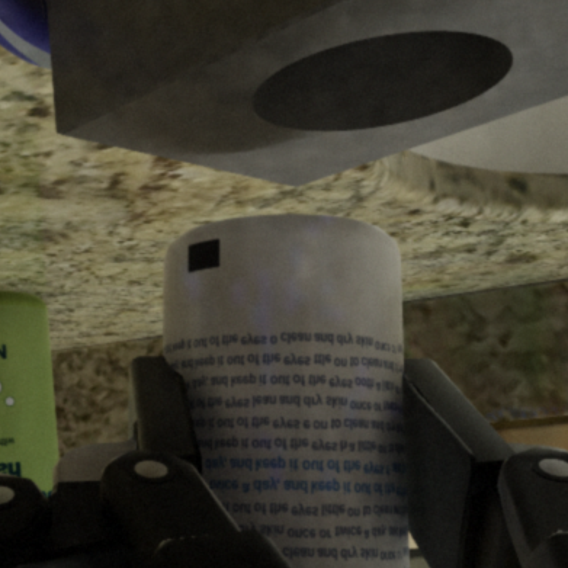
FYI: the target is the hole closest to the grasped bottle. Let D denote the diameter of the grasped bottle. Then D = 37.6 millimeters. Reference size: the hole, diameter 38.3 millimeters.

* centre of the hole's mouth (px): [378, 86]
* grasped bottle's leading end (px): [279, 238]
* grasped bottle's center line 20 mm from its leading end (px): [280, 360]
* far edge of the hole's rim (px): [377, 127]
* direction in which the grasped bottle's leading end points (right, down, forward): [0.02, -0.99, 0.16]
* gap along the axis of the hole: 19.1 mm
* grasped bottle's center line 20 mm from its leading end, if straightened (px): [292, 360]
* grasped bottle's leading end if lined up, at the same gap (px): [393, 208]
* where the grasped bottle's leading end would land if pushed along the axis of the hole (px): [267, 126]

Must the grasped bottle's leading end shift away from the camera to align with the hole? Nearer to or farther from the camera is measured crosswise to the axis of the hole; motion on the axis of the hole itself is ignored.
no

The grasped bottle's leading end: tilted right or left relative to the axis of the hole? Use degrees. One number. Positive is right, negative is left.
5

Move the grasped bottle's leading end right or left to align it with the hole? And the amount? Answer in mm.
17.7 mm right
